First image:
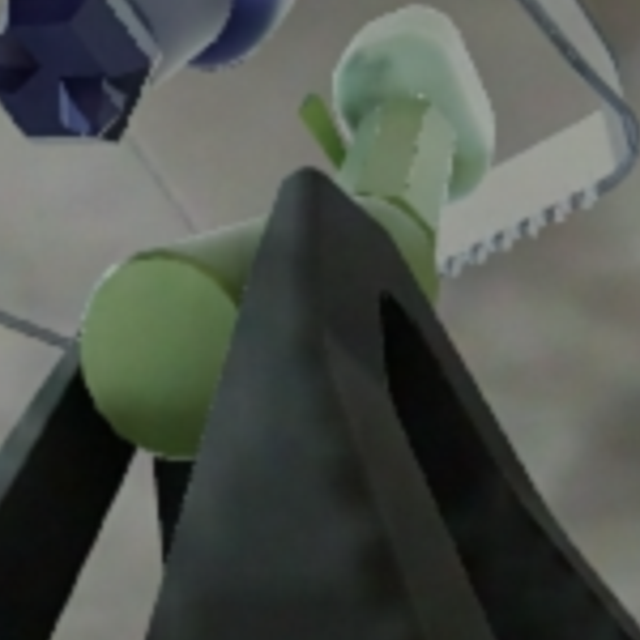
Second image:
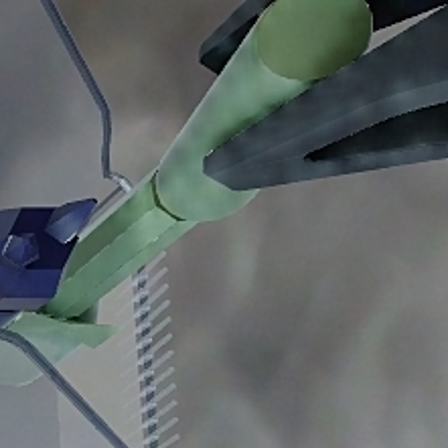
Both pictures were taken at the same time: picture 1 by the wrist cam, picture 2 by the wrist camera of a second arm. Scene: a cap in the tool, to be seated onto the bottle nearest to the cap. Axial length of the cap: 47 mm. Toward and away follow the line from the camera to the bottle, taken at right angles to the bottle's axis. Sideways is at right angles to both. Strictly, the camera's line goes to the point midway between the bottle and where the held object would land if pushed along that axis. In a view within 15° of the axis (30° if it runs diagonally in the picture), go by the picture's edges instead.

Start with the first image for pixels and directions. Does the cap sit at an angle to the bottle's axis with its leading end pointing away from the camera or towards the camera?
Away
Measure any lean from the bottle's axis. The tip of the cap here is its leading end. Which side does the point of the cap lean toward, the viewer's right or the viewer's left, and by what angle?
The viewer's right, 17°
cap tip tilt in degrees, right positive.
17
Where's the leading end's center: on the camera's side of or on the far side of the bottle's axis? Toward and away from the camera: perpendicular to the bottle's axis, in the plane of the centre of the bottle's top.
Far side
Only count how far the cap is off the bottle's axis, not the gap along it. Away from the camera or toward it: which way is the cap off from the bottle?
away
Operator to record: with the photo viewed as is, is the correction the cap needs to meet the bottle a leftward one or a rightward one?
Rightward
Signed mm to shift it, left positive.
-1.0 mm
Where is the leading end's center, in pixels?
(357, 279)
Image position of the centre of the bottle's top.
(374, 249)
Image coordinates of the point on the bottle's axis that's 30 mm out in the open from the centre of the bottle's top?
(341, 364)
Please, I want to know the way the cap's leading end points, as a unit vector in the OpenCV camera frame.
[0.48, -0.06, 0.87]
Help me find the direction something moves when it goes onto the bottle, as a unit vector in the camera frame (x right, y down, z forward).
[0.26, -0.33, 0.91]
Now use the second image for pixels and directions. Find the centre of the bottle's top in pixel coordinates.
(183, 188)
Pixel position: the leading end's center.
(208, 175)
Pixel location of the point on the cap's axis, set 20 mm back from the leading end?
(248, 121)
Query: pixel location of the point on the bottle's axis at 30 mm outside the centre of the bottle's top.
(296, 94)
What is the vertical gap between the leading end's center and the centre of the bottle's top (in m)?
0.0070
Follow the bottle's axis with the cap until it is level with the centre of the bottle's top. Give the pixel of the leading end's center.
(185, 195)
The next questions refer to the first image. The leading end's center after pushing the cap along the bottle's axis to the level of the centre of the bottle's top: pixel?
(364, 255)
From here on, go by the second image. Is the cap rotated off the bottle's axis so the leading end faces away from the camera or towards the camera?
Away
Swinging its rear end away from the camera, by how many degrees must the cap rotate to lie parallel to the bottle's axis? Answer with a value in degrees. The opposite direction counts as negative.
18
